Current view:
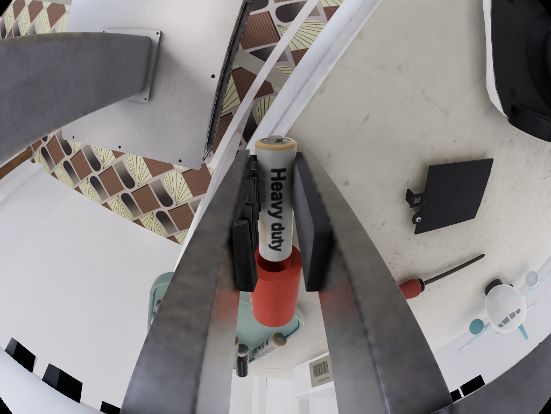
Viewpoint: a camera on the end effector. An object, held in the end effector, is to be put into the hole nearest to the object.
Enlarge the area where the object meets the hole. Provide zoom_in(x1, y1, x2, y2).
zoom_in(180, 110, 370, 300)
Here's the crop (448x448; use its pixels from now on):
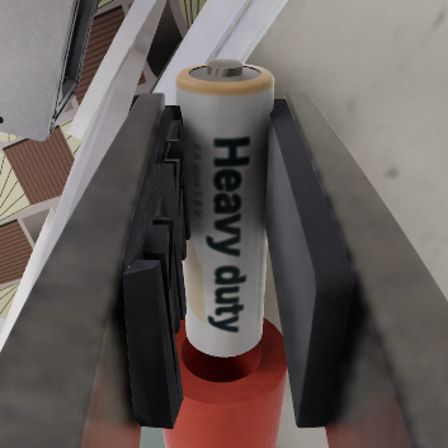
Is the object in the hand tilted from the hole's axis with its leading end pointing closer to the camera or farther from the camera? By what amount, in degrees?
4 degrees closer
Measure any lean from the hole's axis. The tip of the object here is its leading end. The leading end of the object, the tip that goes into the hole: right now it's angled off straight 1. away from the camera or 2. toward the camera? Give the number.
2
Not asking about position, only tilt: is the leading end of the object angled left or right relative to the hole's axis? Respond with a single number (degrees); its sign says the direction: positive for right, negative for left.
0
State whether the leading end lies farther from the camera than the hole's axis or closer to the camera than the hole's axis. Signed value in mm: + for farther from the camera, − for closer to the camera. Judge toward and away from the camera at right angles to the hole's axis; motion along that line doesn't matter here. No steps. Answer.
0
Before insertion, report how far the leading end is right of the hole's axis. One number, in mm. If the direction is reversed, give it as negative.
1
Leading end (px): [224, 333]
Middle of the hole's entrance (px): [221, 351]
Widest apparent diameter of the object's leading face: 76 px
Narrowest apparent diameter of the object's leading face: 50 px
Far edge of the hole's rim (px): [221, 322]
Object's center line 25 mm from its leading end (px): [224, 217]
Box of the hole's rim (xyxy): [180, 323, 261, 382]
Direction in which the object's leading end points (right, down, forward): [0.00, 0.86, 0.51]
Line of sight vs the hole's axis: 42 degrees
